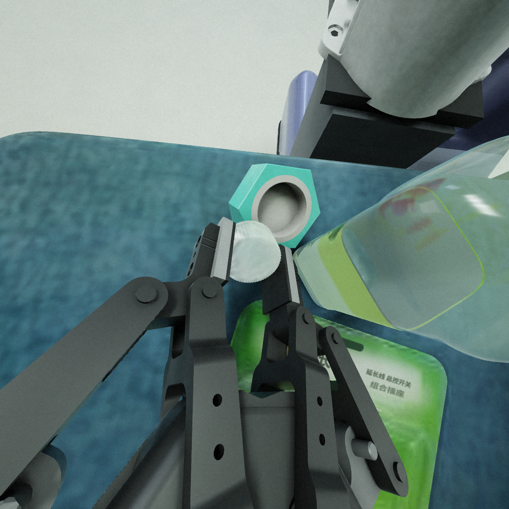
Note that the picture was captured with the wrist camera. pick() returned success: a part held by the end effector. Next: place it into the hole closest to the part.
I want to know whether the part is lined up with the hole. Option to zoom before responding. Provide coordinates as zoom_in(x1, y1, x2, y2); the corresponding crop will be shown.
zoom_in(140, 80, 390, 330)
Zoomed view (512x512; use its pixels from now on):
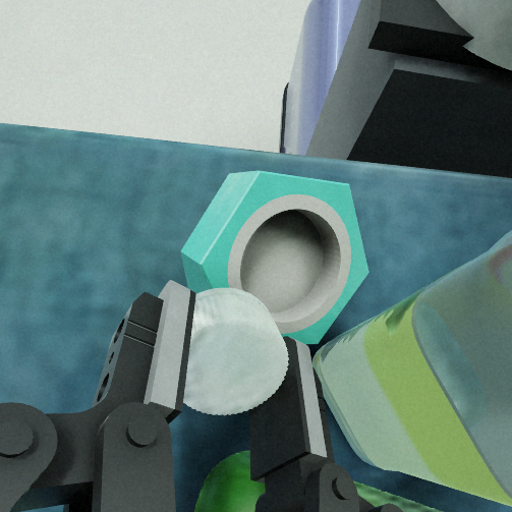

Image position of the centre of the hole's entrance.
(292,268)

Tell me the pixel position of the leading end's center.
(220,336)

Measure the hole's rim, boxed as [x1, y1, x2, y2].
[240, 208, 340, 322]

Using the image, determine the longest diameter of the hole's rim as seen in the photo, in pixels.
116

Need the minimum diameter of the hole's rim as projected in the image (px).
97

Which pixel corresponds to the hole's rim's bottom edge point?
(289,322)

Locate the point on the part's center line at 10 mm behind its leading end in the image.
(225,356)

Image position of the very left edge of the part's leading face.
(166,338)

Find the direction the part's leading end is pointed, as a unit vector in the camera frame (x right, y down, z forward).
[-0.17, -0.58, 0.80]

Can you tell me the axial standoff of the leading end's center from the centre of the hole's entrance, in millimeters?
5.0

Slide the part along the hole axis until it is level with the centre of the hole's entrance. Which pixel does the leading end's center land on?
(215,331)

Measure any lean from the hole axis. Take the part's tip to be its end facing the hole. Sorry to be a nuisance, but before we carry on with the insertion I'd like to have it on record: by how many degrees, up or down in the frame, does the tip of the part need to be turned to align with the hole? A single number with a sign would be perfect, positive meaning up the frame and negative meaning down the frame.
-11°

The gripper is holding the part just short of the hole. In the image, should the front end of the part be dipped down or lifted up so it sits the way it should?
down

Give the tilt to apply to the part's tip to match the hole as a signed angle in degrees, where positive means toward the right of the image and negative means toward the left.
-9°

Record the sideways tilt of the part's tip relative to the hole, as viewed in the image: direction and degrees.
Right, 9°

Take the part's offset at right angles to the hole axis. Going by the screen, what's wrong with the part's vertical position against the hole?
It's low

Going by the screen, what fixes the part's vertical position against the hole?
Bring it higher

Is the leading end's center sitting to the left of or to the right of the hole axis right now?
Left

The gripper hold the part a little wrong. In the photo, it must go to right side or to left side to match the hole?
Right side
